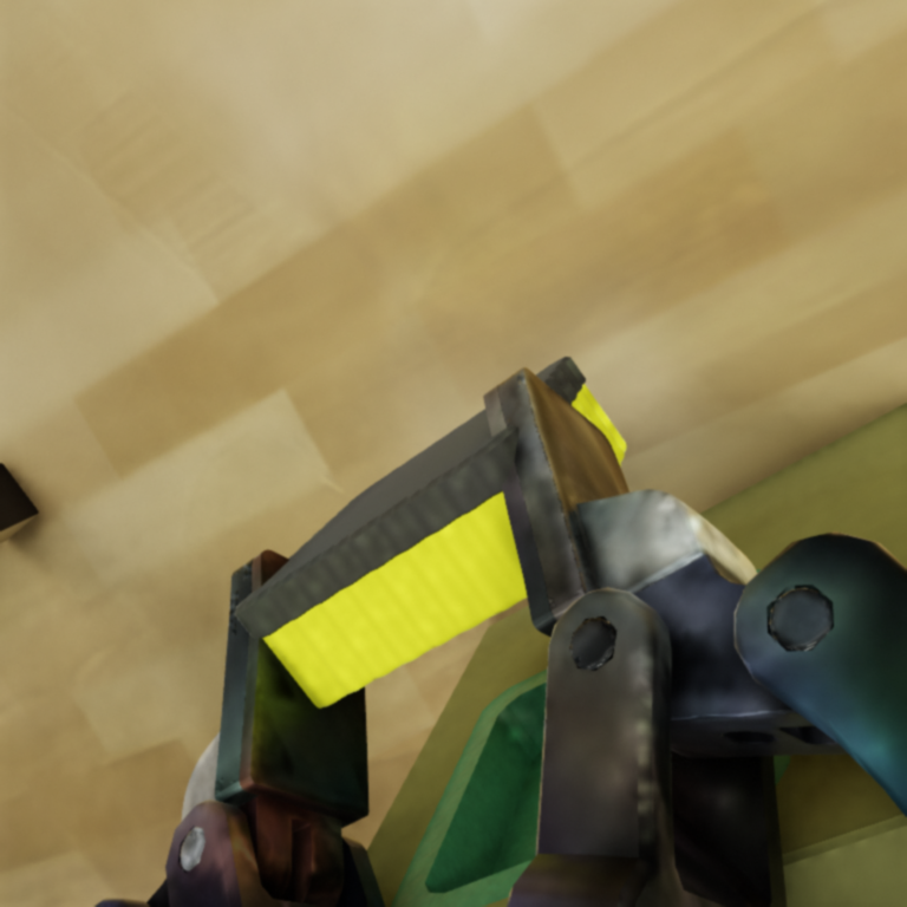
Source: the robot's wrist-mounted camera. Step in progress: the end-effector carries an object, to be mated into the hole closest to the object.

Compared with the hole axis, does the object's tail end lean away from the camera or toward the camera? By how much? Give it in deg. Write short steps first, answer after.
Leading end at (482, 569)
10 mm back along its center line: (445, 519)
If it were straight, that would be at (446, 519)
The difference has a component of 0.2 px toward the camera
At about 0.83 px/mm, that's 0.2 / 0.83 = 0.2 mm
Its tail end leans asin(0.2 / 10) = 1° that way, so its leading end points away from the camera
Final answer: toward, 1°
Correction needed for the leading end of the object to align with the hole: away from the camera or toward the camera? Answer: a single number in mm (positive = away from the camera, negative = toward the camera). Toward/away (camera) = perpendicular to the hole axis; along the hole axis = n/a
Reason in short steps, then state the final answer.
Leading end at (482, 569), hole at (593, 730)
Gap along the axis ≈ 31.1 mm
Pushed straight in, it lands at (591, 723)
Its miss has a component of 7.1 px away from the camera
Scale that way ≈ 2.66 px/mm
Offset = 7.1 / 2.66 = 2.7 mm
Final answer: -2.7
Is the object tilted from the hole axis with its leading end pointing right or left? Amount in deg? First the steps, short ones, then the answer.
Leading end at (482, 569)
10 mm back along its center line: (445, 519)
If it were straight, that would be at (446, 519)
The difference has a component of 0.7 px left
At about 6.3 px/mm, that's 0.7 / 6.3 = 0.1 mm
Its tail end leans asin(0.1 / 10) = 1° that way, so its leading end points right
Final answer: right, 1°
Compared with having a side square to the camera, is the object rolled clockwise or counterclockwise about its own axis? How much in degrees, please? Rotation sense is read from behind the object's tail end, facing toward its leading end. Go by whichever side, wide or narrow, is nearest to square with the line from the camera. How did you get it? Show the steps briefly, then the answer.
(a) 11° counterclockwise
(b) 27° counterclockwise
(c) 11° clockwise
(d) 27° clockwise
Across its leading end, its midline runs from (367, 635) to (616, 492)
Square to the camera, that would run from (352, 665) to (609, 475)
So it's rolled about 27° clockwise
Final answer: d
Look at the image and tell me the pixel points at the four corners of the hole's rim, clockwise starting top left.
(503, 702), (741, 587), (745, 777), (415, 904)
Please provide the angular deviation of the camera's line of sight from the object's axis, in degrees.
77°
